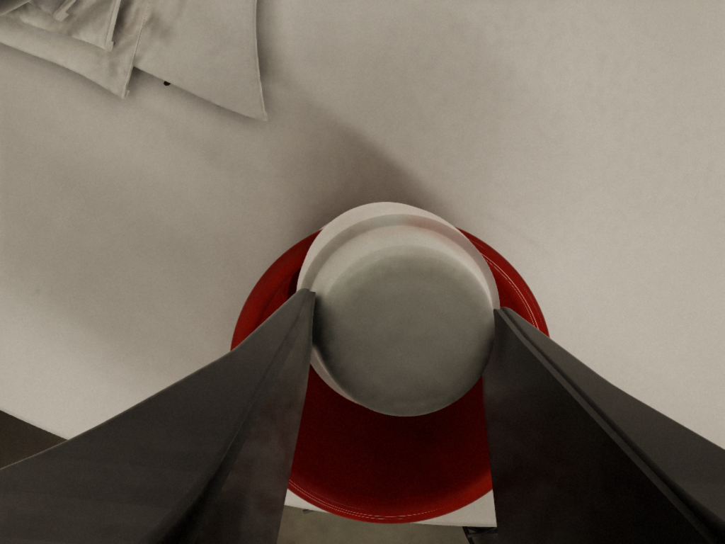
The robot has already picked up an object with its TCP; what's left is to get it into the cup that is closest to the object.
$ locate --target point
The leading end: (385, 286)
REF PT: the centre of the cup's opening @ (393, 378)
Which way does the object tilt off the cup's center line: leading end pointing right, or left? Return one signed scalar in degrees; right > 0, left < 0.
-0.6
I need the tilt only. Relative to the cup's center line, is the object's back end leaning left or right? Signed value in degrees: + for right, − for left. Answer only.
0.6
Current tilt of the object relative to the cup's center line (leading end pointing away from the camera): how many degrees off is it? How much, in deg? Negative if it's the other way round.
1.2
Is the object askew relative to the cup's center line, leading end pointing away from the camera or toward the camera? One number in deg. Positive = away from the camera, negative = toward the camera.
1.2
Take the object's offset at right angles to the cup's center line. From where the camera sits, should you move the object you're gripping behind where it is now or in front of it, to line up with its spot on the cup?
Behind
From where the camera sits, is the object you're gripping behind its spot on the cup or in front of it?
In front
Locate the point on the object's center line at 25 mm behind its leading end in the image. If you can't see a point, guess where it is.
(390, 308)
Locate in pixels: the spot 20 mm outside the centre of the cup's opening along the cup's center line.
(396, 407)
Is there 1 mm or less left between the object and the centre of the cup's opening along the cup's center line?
No
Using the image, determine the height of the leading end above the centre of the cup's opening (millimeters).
3 mm
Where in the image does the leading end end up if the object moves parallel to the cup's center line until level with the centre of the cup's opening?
(384, 283)
